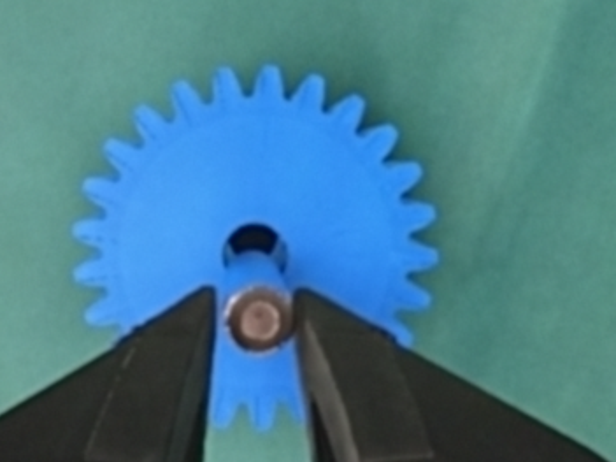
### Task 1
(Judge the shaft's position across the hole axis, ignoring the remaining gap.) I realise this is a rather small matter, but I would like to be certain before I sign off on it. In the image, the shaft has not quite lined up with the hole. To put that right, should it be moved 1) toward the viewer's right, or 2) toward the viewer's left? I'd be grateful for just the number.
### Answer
1
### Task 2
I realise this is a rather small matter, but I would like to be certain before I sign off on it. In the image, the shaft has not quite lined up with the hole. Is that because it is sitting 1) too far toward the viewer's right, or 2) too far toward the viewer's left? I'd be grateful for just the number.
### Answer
2
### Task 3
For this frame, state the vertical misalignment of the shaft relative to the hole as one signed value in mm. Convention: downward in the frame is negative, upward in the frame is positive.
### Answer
-5 mm
